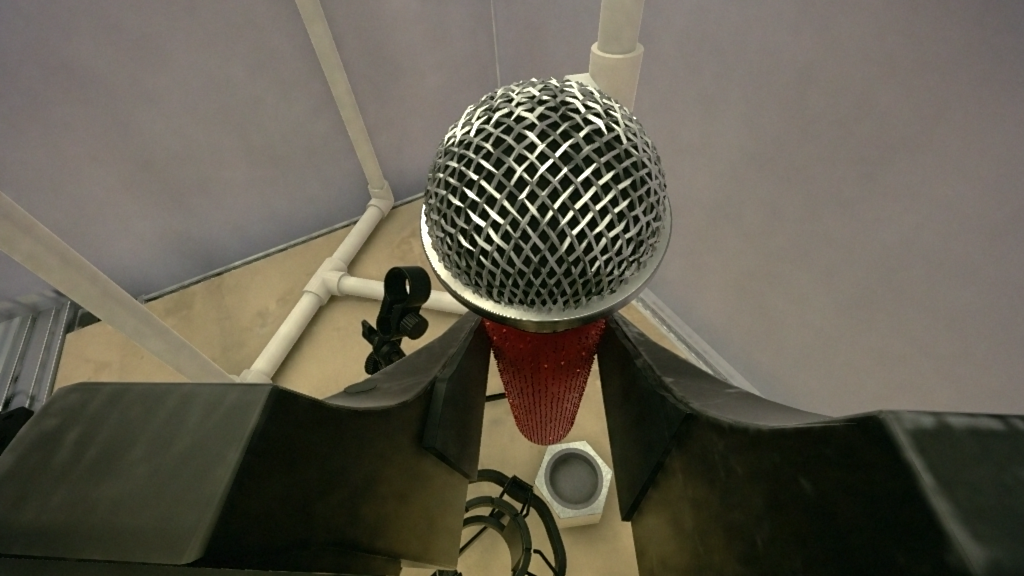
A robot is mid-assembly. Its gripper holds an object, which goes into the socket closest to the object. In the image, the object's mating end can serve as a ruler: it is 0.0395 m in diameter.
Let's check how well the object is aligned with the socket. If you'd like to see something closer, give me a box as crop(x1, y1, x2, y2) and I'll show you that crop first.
crop(370, 216, 730, 576)
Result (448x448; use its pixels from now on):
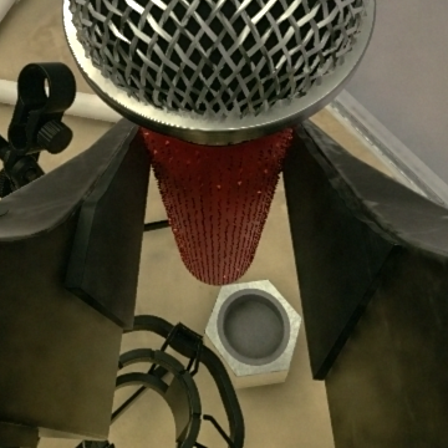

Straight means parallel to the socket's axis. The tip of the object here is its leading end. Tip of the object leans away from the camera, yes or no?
Yes

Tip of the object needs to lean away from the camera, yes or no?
No

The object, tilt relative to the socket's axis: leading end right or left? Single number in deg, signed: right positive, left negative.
-2

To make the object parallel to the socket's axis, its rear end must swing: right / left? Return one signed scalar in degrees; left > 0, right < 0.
2
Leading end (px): (217, 248)
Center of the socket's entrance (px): (253, 325)
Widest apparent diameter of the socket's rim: 66 px
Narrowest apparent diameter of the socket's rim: 60 px
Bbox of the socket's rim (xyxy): [222, 294, 284, 358]
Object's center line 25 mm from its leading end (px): (216, 237)
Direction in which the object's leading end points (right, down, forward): [0.07, 0.48, 0.87]
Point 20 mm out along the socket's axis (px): (254, 316)
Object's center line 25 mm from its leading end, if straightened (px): (216, 227)
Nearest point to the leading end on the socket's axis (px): (263, 248)
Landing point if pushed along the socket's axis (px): (219, 324)
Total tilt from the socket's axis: 12°
